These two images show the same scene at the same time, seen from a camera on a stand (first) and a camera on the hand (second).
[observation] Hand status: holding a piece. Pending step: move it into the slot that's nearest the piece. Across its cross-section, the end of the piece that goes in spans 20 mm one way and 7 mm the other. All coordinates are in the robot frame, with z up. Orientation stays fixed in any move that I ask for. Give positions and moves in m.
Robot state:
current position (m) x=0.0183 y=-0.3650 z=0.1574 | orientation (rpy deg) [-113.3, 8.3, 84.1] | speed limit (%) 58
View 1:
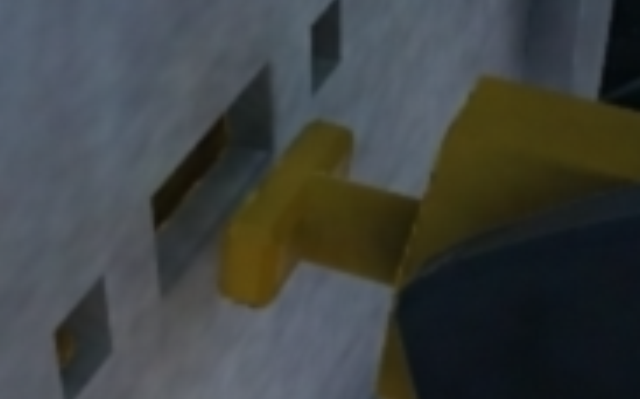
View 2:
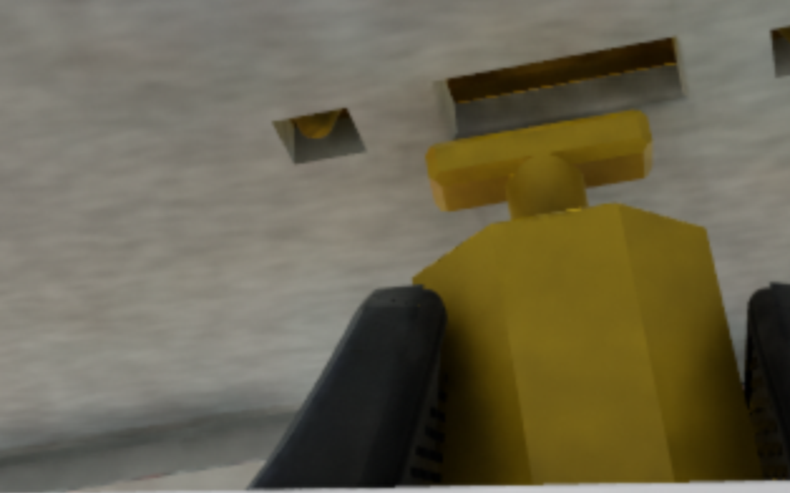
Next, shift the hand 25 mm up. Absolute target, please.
x=0.0183 y=-0.3650 z=0.1824
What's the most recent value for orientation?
[-113.3, 8.3, 84.1]
